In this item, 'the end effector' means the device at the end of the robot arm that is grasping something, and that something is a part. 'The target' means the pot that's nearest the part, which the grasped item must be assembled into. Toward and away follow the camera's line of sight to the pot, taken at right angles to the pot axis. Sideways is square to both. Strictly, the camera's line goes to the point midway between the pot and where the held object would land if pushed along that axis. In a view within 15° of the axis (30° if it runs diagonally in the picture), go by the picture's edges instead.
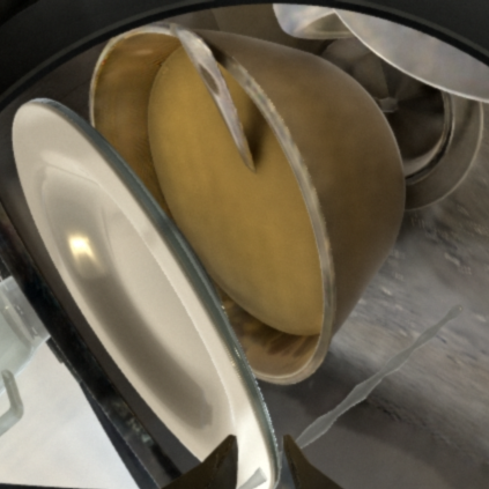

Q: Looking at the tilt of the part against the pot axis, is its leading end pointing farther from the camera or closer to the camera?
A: Farther
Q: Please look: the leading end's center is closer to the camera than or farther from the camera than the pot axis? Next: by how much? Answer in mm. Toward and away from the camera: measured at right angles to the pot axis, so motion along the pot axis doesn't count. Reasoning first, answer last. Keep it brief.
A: Leading end at (163, 288), pot at (179, 220)
Gap along the axis ≈ 22.5 mm
Pushed straight in, it lands at (199, 267)
Its miss has a component of 4.2 px farther from the camera
Scale that way ≈ 0.73 px/mm
Offset = 4.2 / 0.73 = 5.8 mm
=> 5.8 mm farther
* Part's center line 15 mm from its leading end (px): (138, 304)
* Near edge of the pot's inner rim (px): (286, 150)
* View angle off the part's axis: 72°
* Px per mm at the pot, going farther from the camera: 0.8
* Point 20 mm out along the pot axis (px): (144, 239)
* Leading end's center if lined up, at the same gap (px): (139, 241)
